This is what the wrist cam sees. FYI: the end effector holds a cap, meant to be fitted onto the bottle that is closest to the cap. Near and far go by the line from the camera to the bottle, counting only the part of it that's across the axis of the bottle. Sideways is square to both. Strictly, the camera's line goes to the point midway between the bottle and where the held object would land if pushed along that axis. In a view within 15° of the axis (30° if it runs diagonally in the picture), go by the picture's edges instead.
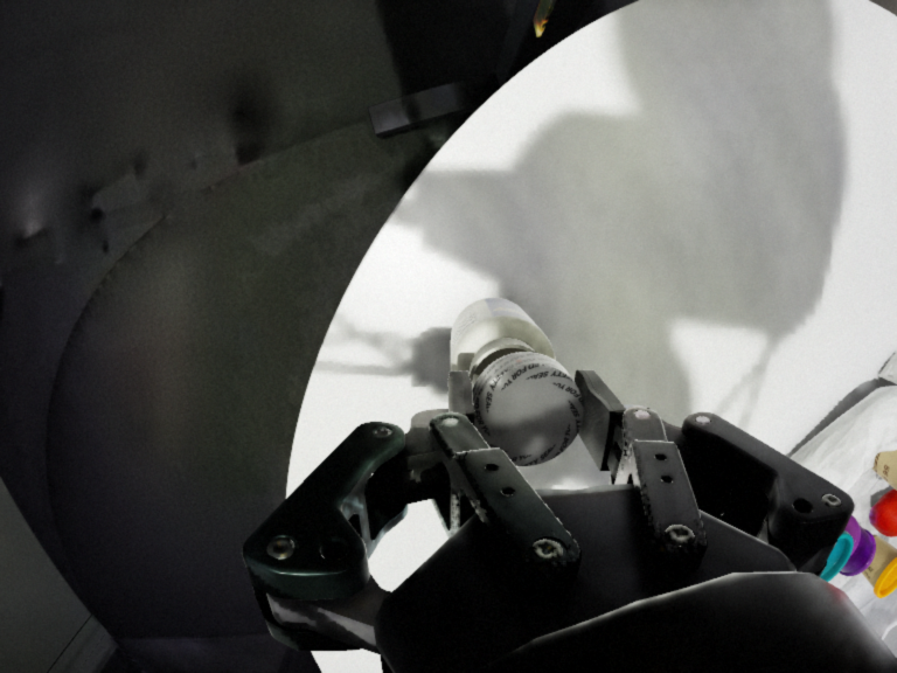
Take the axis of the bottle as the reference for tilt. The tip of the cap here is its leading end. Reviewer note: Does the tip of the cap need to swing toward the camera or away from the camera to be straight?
The tip needs to swing 4° away from the camera.
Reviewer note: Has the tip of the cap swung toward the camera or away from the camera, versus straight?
The tip has swung 4° toward the camera.
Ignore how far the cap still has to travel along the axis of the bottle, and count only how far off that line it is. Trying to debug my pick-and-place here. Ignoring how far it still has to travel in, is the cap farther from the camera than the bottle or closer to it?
Farther
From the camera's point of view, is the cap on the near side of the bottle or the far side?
The far side.
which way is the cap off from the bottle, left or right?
right
